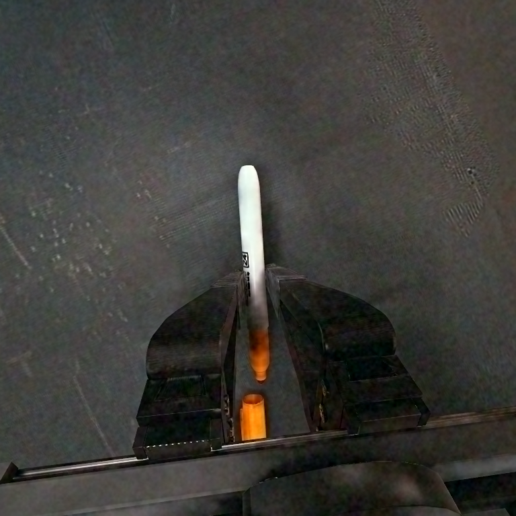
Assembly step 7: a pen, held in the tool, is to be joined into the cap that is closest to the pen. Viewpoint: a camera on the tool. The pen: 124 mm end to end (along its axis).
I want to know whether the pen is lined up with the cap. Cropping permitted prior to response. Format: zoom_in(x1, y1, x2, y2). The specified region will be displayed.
zoom_in(220, 330, 320, 430)
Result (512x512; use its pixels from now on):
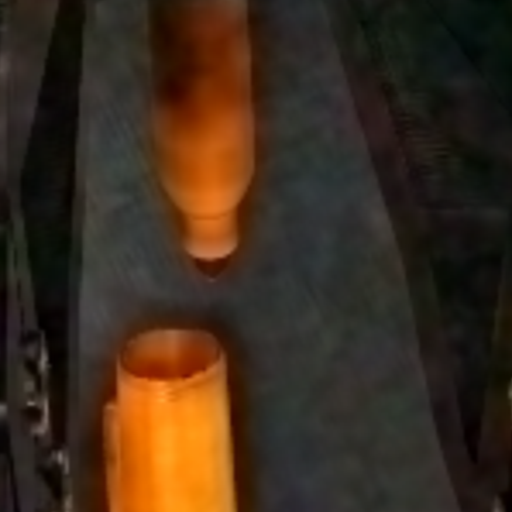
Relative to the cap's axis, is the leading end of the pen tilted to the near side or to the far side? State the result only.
far side
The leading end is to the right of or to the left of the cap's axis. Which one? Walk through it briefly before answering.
Leading end at (213, 278), cap at (170, 353)
Gap along the axis ≈ 12.0 mm
Pushed straight in, it lands at (219, 382)
Its miss has a component of 47.4 px right
Scale that way ≈ 8.47 px/mm
Offset = 47.4 / 8.47 = 5.6 mm
So: right
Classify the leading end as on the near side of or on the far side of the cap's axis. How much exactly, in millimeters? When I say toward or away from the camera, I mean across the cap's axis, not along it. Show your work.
Leading end at (213, 278), cap at (170, 353)
Gap along the axis ≈ 12.0 mm
Pushed straight in, it lands at (219, 382)
Its miss has a component of 33.0 px to the near side
Scale that way ≈ 4.47 px/mm
Offset = 33.0 / 4.47 = 7.4 mm
So: near side, 7.4 mm
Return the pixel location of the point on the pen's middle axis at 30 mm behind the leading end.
(197, 39)
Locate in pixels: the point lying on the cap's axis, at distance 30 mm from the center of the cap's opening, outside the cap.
(154, 105)
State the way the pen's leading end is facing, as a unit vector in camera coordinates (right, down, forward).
[0.06, 0.98, 0.19]
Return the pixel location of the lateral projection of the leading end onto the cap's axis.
(164, 254)
